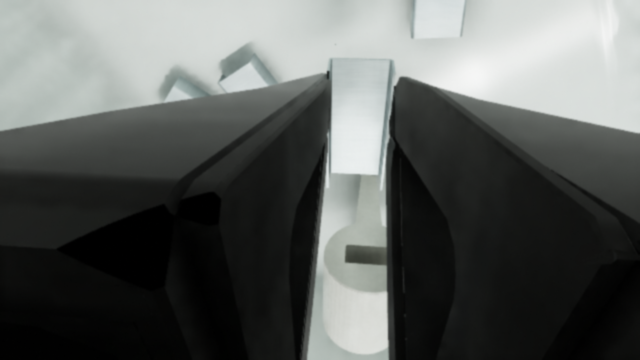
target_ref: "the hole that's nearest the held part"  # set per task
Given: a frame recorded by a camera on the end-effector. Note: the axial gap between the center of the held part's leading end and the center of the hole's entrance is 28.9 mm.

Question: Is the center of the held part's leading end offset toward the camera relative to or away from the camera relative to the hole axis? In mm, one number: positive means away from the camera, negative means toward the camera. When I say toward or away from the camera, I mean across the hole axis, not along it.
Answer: -2.3
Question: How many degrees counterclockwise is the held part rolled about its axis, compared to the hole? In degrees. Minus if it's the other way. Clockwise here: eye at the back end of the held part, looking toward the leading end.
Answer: 0
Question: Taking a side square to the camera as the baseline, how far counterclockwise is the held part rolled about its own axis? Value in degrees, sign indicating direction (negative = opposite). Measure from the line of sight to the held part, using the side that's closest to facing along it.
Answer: 1
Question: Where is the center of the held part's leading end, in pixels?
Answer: (354, 180)
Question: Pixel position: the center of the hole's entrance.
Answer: (369, 254)
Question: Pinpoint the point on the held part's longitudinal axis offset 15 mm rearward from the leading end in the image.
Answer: (357, 127)
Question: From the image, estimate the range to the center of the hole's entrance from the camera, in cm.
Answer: 12.4 cm
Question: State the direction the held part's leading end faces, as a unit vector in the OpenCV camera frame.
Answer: [0.01, 0.77, 0.64]
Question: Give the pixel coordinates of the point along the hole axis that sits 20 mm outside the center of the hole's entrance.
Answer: (375, 203)
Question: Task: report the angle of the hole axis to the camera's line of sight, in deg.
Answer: 40
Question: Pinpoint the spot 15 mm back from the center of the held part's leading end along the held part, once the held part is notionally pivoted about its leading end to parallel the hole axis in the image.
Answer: (358, 127)
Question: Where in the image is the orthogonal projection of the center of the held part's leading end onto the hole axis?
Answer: (378, 177)
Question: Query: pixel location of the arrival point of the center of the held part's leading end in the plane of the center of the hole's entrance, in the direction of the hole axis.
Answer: (348, 258)
